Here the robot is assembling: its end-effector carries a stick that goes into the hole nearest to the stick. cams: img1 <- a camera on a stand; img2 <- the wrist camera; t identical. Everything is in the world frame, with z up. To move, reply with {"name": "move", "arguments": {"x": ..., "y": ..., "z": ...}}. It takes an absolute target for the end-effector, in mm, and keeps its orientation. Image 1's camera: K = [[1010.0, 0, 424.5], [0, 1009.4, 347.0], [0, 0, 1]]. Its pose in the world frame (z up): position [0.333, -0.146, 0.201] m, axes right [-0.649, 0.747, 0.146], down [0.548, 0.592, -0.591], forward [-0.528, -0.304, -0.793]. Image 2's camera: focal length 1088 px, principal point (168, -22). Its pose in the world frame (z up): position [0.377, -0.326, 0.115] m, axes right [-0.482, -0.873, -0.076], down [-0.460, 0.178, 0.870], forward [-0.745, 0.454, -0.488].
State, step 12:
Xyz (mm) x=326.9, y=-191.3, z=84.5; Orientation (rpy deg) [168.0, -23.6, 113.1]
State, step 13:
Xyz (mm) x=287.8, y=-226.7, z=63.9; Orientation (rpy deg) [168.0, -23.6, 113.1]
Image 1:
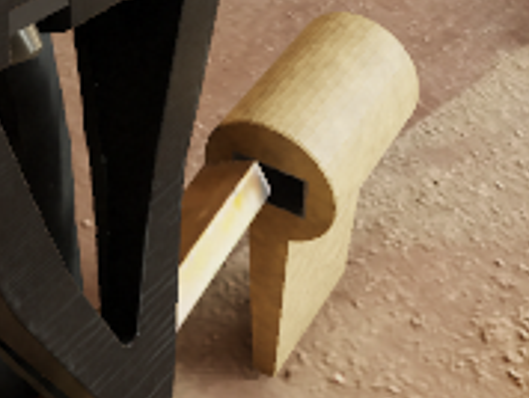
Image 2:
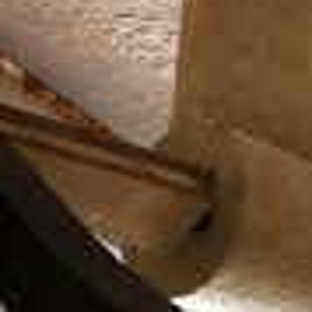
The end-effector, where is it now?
x=287.8, y=-226.7, z=63.9

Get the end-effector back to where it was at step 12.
{"name": "move", "arguments": {"x": 326.9, "y": -191.3, "z": 84.5}}
